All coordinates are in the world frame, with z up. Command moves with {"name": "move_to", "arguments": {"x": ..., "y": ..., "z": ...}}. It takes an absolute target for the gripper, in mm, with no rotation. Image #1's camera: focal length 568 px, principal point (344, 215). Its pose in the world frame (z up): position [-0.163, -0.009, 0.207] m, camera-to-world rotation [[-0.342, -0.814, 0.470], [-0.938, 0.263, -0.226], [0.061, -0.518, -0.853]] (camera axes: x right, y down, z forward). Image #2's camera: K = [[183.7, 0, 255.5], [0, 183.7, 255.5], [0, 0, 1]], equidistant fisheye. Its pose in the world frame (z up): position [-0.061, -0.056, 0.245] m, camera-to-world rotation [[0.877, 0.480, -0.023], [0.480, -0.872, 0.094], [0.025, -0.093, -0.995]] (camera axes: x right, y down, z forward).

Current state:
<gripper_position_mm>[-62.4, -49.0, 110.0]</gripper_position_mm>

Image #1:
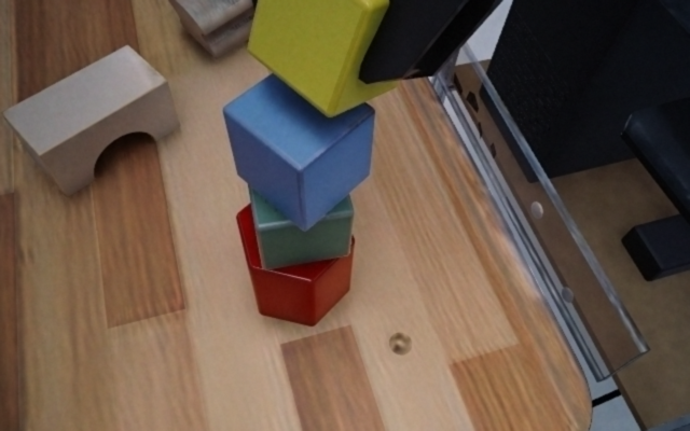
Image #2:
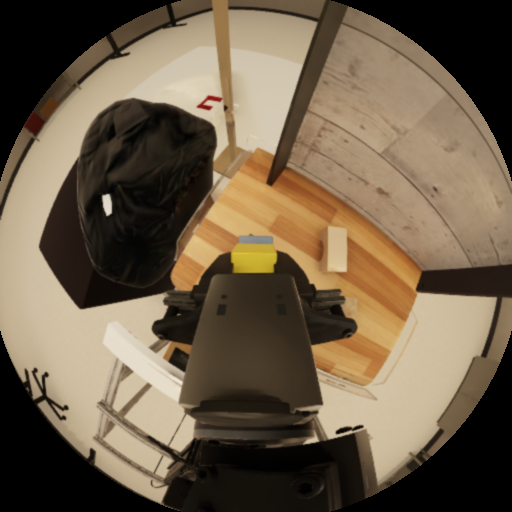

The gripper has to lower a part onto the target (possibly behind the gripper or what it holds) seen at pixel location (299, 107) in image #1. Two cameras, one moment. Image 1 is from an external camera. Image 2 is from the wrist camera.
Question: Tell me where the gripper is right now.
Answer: [-62.4, -49.0, 110.0]
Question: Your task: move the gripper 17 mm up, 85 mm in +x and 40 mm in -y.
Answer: {"name": "move_to", "arguments": {"x": 22.6, "y": -89.0, "z": 127.0}}
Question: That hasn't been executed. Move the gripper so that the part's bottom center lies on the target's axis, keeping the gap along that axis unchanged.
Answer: {"name": "move_to", "arguments": {"x": -65.6, "y": -41.4, "z": 110.0}}
